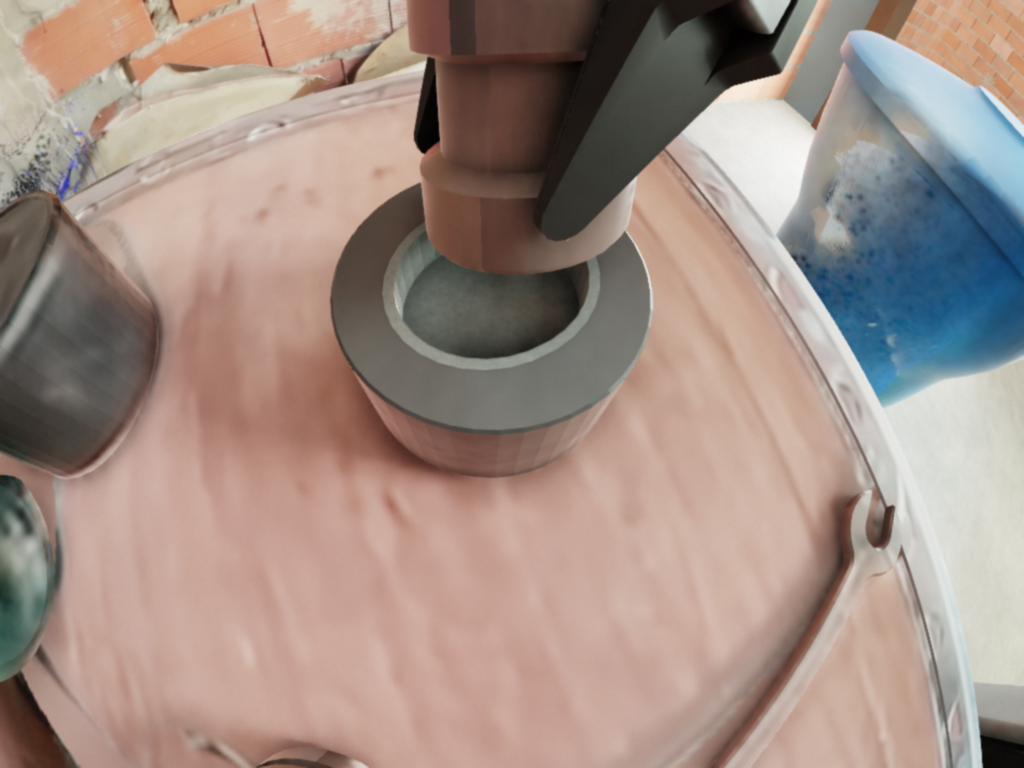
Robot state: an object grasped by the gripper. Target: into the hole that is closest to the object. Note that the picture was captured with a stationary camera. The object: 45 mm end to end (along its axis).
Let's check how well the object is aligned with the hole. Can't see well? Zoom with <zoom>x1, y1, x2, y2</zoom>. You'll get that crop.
<zoom>310, 0, 820, 510</zoom>
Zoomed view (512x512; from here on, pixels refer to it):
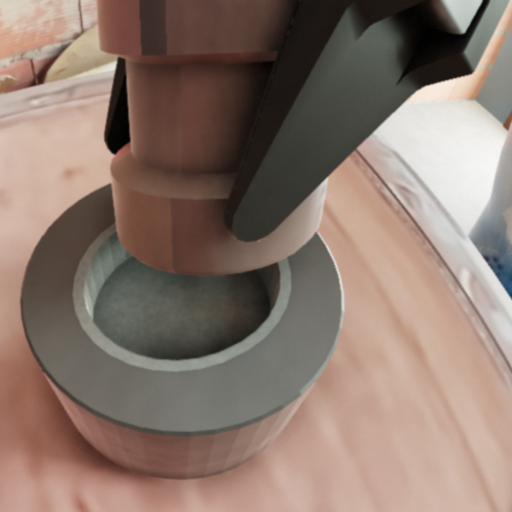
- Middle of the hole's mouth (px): [183, 274]
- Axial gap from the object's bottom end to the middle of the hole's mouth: 10.8 mm
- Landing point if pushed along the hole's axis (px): [214, 258]
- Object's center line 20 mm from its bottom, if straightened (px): [231, 122]
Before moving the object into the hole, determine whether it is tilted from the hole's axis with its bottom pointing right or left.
Right
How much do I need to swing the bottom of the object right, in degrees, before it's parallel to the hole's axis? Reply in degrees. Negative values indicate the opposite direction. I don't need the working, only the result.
-8
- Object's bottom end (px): [219, 219]
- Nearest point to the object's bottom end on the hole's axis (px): [184, 235]
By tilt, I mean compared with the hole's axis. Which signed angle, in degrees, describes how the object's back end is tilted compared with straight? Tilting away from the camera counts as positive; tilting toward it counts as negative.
+15°
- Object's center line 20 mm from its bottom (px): [213, 106]
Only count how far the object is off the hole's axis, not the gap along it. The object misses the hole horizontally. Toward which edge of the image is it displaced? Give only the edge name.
right
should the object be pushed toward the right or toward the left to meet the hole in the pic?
toward the left
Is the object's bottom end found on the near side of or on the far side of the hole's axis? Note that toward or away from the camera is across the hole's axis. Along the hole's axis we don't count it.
Far side
